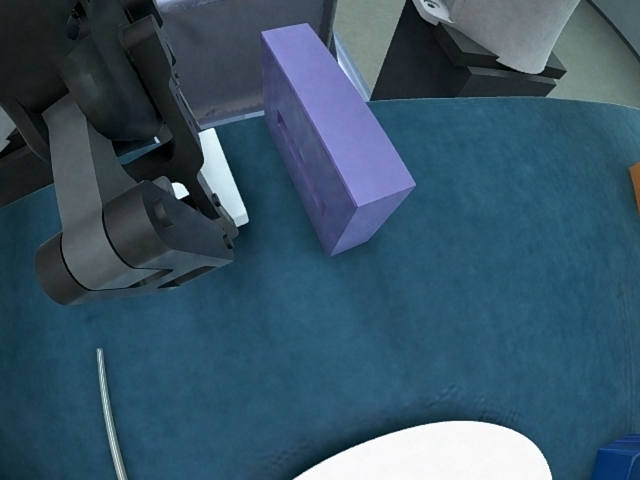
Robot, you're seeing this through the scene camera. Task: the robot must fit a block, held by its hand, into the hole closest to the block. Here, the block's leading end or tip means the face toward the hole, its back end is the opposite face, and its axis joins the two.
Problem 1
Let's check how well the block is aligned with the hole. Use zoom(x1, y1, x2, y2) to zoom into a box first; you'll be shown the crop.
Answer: zoom(120, 40, 390, 310)
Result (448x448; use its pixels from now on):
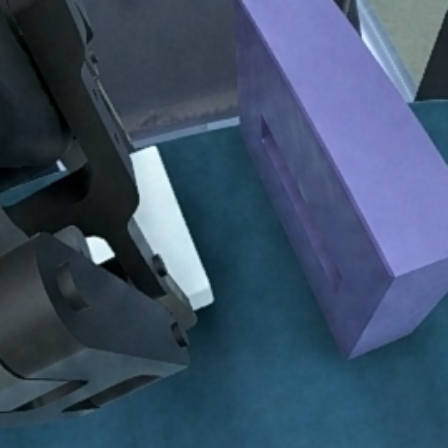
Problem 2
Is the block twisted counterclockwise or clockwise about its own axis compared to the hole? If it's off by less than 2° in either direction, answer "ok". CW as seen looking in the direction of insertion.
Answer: ok
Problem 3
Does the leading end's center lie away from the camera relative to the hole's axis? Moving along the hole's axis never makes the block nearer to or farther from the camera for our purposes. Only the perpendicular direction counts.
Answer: yes
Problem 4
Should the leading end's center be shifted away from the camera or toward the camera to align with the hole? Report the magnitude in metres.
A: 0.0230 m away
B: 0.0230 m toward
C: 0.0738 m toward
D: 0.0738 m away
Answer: B
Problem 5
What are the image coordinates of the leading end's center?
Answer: (182, 219)
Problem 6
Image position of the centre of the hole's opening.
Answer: (297, 199)
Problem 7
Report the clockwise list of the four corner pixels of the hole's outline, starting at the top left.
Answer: (261, 112), (342, 277), (336, 295), (261, 139)
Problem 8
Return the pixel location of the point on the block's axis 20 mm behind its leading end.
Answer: (123, 242)
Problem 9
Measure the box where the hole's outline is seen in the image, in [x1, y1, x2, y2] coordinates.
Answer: [261, 112, 342, 295]
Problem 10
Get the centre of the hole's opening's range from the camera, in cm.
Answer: 14.5 cm
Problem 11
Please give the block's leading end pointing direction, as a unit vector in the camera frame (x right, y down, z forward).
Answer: [0.90, -0.37, 0.24]
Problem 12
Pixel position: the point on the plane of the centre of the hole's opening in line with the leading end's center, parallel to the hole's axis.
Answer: (274, 186)
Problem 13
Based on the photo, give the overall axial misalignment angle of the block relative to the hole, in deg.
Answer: 2
